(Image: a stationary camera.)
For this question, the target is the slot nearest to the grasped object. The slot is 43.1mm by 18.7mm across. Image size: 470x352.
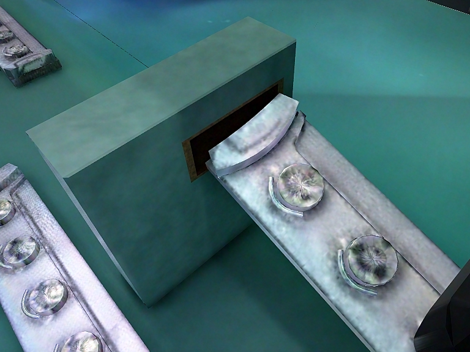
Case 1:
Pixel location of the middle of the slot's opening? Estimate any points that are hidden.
(238, 129)
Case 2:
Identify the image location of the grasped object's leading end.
(245, 129)
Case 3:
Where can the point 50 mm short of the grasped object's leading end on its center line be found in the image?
(345, 232)
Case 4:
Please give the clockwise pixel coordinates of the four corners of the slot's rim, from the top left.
(189, 140), (278, 83), (276, 120), (197, 176)
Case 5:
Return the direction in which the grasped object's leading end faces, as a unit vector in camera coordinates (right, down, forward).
[-0.65, -0.71, 0.26]
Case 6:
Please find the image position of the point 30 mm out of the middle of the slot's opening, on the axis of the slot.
(298, 171)
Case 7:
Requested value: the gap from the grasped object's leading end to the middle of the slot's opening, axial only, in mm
5 mm
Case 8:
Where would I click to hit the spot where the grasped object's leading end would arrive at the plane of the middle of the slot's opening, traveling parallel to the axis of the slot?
(236, 123)
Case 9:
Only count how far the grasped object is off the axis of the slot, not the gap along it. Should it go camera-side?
No.
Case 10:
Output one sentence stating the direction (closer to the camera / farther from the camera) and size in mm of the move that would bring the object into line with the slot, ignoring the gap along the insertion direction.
Move it 3 mm farther from the camera.
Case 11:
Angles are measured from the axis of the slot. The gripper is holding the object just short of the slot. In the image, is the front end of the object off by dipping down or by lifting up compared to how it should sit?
up
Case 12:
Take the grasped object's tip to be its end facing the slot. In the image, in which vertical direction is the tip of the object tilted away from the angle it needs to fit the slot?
Up
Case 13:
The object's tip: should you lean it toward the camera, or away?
away
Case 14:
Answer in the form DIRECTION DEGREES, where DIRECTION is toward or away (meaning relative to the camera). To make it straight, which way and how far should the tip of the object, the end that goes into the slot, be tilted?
away 14
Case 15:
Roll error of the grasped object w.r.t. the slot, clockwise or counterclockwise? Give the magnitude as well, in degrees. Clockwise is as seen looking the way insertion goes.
counterclockwise, 15°
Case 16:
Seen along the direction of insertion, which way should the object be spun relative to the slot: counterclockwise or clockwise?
It should be spun clockwise.
